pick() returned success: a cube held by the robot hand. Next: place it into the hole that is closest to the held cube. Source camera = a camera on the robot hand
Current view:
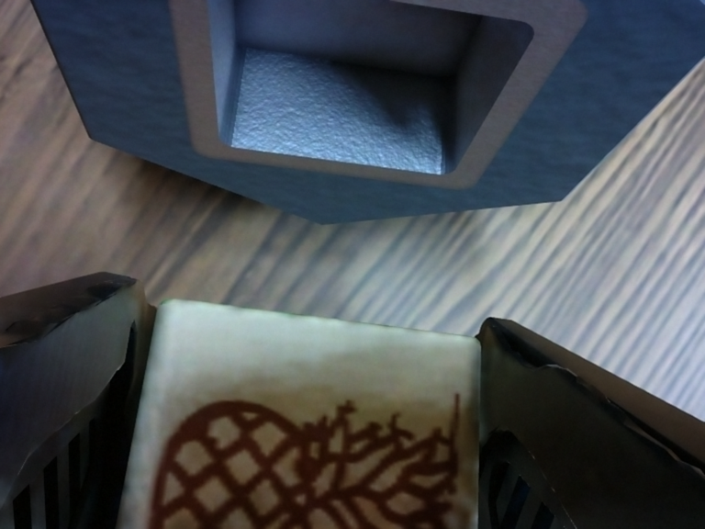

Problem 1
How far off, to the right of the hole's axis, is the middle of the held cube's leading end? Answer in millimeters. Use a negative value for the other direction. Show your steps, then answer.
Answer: Leading end at [309, 352], hole at [353, 94]
Gap along the axis ≈ 34.6 mm
Pushed straight in, it lands at [335, 84]
Its miss has a component of 19.6 px to the left
Scale that way ≈ 7.82 px/mm
Offset = 19.6 / 7.82 = 2.5 mm
Final answer: -2.5
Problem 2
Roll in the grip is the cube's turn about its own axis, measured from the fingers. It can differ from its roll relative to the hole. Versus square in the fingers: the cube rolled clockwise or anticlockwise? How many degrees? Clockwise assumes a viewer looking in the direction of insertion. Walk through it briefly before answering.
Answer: Across its leading end, its midline runs from [170, 335] to [441, 368]
Square in the fingers, that would run from [170, 336] to [441, 367]
So it's rolled about 1° clockwise
Final answer: Clockwise, 1°
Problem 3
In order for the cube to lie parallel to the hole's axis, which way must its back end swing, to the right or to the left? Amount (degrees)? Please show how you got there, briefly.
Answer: Leading end at [309, 352]
10 mm back along its center line: [299, 446]
If it were straight, that would be at [299, 446]
The difference has a component of 1.0 px to the left
At about 9.6 px/mm, that's 1.0 / 9.6 = 0.1 mm
Its back end leans asin(0.1 / 10) = 1° that way, so its leading end points to the right
Final answer: Right, 1°
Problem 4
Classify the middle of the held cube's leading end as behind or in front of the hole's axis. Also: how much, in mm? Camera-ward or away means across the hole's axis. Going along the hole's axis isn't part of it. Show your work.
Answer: Leading end at [309, 352], hole at [353, 94]
Gap along the axis ≈ 34.6 mm
Pushed straight in, it lands at [335, 84]
Its miss has a component of 7.9 px toward the viewer
Scale that way ≈ 4.55 px/mm
Offset = 7.9 / 4.55 = 1.7 mm
Final answer: In front, 1.7 mm
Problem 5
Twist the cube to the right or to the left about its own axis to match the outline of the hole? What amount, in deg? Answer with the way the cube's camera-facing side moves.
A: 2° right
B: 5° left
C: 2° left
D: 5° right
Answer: C
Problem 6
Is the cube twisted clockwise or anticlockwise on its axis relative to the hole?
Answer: Clockwise
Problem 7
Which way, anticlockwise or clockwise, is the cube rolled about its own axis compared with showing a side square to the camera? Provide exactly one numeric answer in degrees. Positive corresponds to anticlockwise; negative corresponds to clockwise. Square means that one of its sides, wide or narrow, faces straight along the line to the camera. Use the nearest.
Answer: -5
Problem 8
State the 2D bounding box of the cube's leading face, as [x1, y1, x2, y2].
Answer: [156, 293, 487, 390]
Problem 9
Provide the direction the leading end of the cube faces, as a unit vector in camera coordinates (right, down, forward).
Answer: [0.08, -0.93, 0.35]
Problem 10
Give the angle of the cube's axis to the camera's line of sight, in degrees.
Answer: 77°
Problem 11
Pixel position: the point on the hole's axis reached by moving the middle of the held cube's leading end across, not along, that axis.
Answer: [331, 357]
